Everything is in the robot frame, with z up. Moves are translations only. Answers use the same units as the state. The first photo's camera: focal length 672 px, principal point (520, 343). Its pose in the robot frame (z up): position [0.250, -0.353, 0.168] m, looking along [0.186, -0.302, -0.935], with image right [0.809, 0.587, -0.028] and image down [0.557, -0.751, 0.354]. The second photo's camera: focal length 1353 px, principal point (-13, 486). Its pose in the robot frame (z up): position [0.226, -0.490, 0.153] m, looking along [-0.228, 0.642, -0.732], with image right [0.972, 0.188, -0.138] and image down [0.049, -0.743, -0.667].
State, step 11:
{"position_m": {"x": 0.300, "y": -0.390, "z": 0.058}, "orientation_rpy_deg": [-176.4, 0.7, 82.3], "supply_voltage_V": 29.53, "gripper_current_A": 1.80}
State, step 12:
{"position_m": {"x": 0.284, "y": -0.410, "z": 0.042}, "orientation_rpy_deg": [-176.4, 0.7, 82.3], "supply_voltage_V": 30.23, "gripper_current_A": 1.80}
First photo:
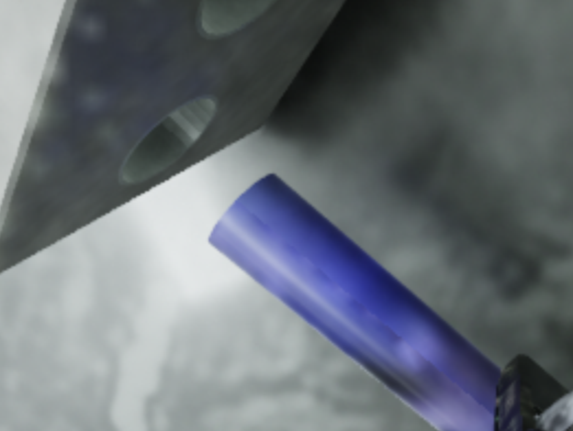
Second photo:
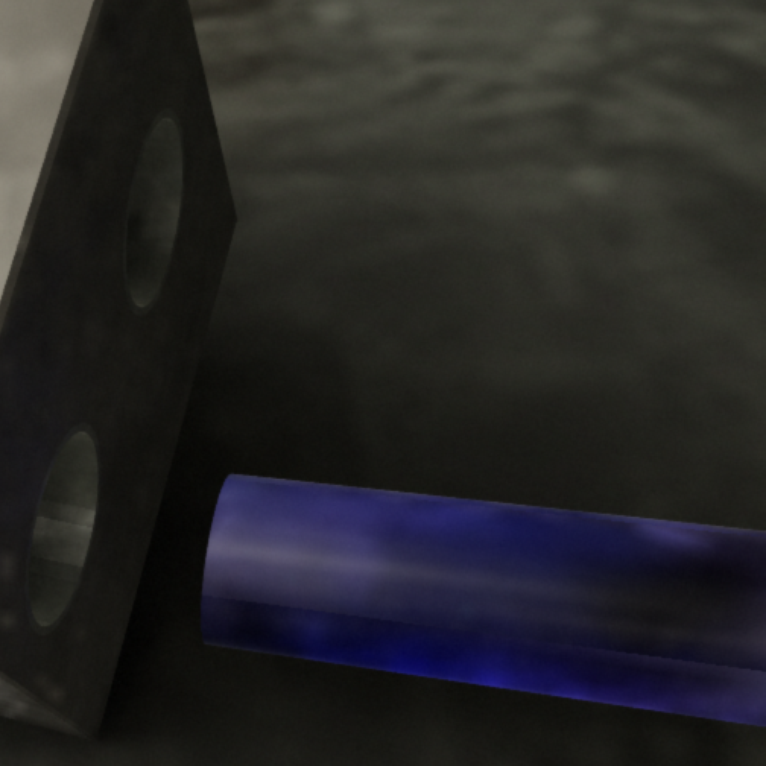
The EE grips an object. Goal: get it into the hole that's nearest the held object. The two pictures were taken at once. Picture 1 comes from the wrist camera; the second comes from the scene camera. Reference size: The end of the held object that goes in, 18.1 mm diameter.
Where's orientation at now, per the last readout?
[-176.4, 0.7, 82.3]
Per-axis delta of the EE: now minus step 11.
{"x": -0.016, "y": -0.020, "z": -0.016}
